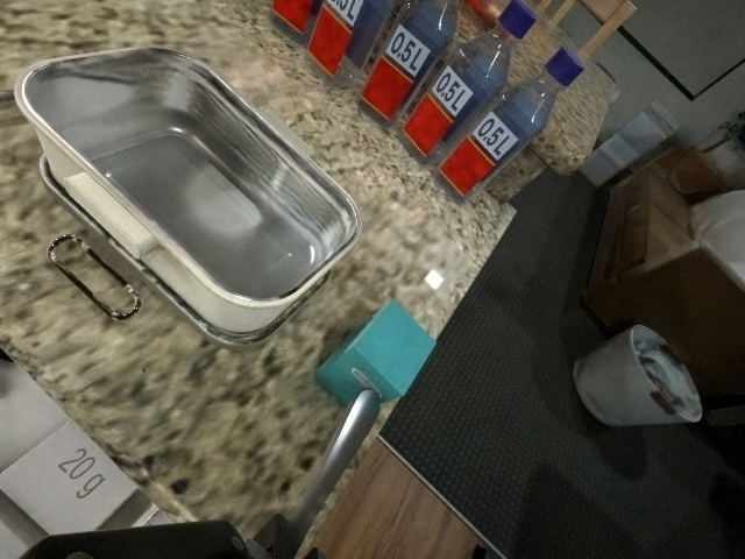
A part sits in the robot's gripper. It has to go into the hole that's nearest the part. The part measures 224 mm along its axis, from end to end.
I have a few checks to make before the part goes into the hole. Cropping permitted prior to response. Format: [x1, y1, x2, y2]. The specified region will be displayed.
[270, 320, 430, 480]
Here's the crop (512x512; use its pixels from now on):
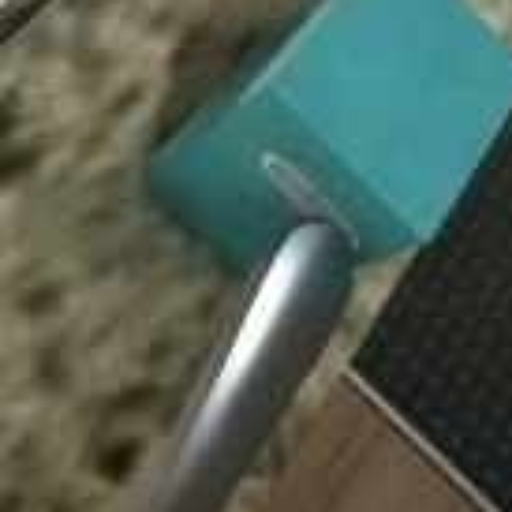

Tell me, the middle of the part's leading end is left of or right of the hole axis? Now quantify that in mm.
6.6 mm right

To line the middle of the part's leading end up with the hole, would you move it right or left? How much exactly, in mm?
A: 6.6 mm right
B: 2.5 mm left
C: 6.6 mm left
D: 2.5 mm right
C

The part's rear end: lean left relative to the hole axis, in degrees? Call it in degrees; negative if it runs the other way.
-3

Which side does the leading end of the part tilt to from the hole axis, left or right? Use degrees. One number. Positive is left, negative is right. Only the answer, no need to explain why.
3

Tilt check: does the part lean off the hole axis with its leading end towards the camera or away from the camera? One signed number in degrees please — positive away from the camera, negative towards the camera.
13

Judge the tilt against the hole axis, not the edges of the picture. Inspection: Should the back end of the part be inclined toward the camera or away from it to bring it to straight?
The back end should be inclined 13° away from the camera.
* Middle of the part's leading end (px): [334, 227]
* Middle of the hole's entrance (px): [310, 201]
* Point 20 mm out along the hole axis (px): [250, 282]
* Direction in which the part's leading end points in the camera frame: [0.40, -0.41, 0.82]
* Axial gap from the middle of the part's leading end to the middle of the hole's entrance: 1.2 mm
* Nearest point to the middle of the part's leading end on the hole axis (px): [306, 206]
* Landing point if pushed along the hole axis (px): [337, 222]
